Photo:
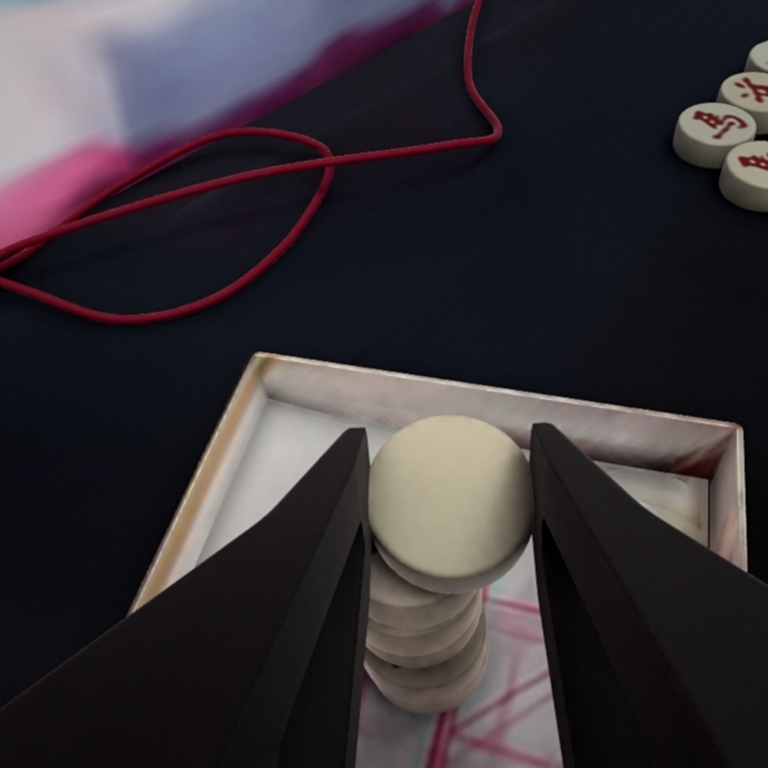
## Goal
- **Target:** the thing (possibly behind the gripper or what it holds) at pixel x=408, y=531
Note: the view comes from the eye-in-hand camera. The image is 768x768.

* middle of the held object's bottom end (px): x=450, y=514
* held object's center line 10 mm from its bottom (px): x=449, y=491
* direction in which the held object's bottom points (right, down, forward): [0.08, 0.48, 0.87]
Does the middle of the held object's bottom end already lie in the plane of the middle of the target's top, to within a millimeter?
no
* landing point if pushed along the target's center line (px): x=450, y=531
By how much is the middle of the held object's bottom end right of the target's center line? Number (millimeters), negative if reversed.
7.2
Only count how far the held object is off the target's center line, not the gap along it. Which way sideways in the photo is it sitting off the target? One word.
right
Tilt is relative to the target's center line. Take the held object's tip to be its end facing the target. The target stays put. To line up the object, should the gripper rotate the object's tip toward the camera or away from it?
Rotate the tip 10° toward the camera.
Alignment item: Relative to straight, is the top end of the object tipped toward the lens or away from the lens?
The top end is tipped 10° toward the lens.
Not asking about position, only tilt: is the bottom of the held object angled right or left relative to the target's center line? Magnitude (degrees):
right, 1°
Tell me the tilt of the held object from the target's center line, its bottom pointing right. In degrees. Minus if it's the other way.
1
